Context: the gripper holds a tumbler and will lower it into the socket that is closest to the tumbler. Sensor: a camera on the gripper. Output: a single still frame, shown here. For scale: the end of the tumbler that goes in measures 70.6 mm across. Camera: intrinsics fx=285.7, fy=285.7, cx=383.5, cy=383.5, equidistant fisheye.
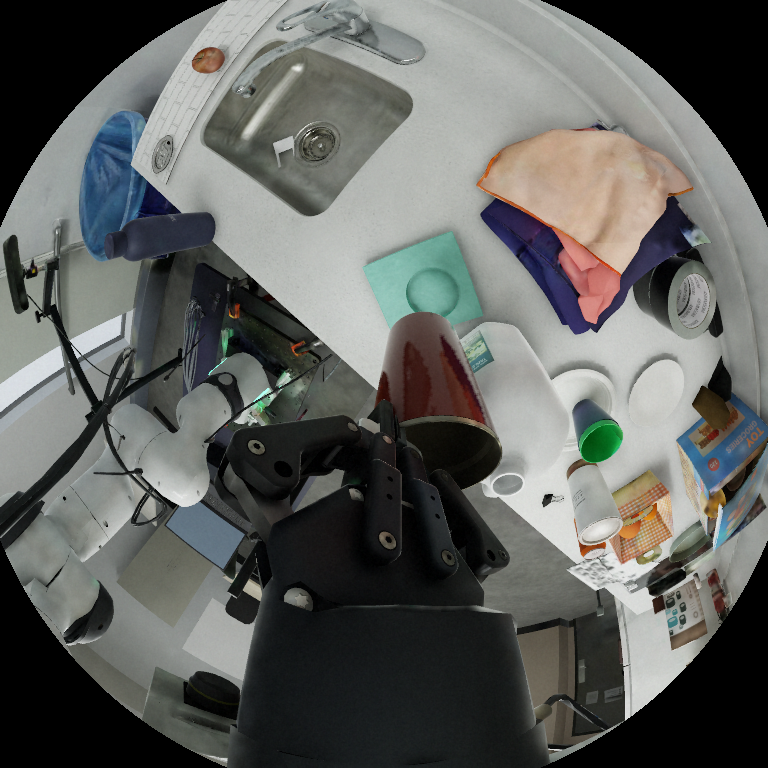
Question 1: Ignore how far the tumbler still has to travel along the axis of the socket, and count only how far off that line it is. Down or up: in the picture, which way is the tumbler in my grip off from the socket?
down
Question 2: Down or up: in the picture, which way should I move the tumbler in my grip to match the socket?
up
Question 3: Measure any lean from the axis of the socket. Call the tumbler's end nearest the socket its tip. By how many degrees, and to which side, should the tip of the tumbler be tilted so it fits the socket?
11.0° to the right
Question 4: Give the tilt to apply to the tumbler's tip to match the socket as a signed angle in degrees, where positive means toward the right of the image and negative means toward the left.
+11.0°
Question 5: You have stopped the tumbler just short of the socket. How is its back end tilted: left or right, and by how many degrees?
Right, 11.0°
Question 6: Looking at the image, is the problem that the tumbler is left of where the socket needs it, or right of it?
It's right of it.
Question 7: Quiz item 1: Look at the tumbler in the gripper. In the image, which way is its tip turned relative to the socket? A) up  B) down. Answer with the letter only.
A
